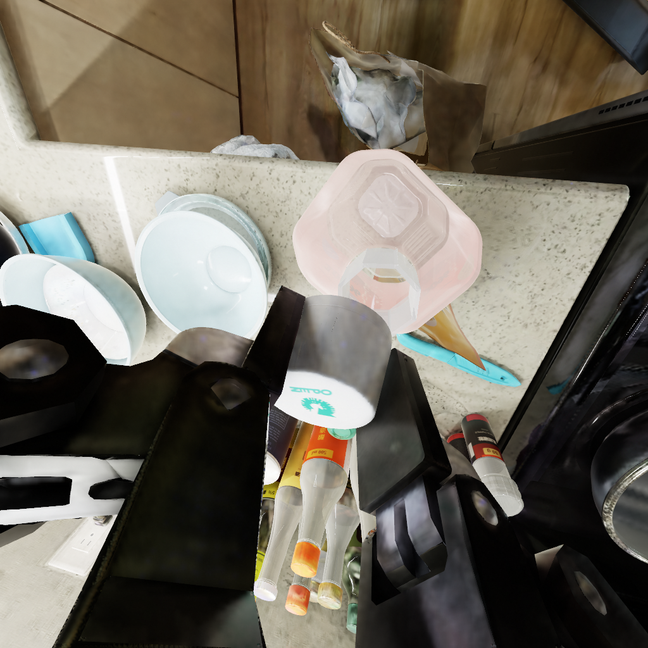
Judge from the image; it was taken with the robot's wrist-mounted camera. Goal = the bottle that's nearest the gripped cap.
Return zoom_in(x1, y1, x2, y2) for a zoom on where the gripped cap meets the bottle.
zoom_in(240, 240, 500, 500)
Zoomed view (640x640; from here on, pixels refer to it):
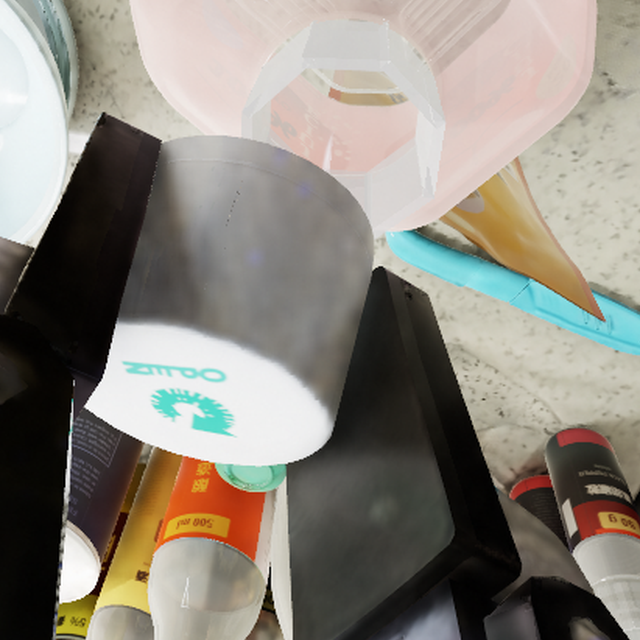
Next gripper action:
Tilt the gripped cap's tail end 20 deg toward the viewer, pivoting on its leading end. Move the gripped cap 9.9 mm to the right and 8.2 mm toward the viewer. Then slide it straight on.
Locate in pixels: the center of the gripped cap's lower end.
[239, 232]
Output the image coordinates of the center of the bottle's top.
[337, 154]
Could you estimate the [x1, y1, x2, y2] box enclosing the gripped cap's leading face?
[112, 133, 374, 310]
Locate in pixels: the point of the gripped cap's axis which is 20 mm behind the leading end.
[197, 376]
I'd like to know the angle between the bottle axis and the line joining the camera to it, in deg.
23 deg
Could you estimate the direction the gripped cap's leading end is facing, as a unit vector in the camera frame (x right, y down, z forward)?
[0.25, -0.73, 0.64]
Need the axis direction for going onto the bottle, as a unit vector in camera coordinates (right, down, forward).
[0.20, -0.46, 0.86]
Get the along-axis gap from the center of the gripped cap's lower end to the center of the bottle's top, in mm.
11.4 mm
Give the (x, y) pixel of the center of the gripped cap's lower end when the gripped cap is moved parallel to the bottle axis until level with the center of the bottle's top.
[252, 192]
